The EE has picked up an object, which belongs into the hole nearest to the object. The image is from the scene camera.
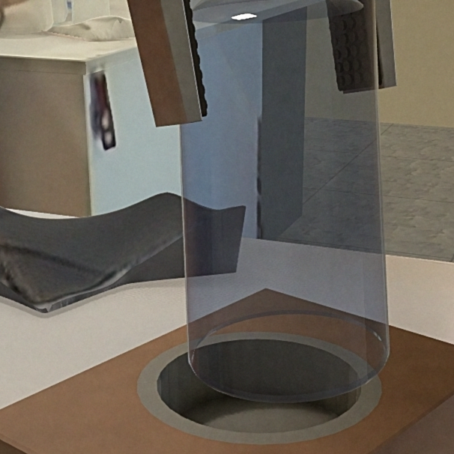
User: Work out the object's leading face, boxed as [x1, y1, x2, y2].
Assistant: [189, 313, 388, 404]
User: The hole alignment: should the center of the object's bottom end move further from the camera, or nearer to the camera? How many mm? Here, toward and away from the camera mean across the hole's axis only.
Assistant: nearer, 4.3 mm
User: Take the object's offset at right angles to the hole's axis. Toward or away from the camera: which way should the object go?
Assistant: Toward the camera
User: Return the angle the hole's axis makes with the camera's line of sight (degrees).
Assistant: 63°
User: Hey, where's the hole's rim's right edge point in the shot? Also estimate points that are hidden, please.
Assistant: [361, 383]
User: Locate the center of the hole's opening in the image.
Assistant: [258, 381]
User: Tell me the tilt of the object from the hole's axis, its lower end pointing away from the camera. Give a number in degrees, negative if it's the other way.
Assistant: 1
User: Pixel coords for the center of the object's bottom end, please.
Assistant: [288, 354]
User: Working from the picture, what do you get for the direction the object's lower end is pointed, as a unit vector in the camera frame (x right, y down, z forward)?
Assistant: [0.06, 0.92, 0.39]
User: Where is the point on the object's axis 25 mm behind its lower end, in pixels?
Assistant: [285, 281]
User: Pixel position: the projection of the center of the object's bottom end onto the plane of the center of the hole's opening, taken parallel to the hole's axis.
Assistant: [287, 375]
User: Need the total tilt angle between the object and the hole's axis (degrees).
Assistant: 3°
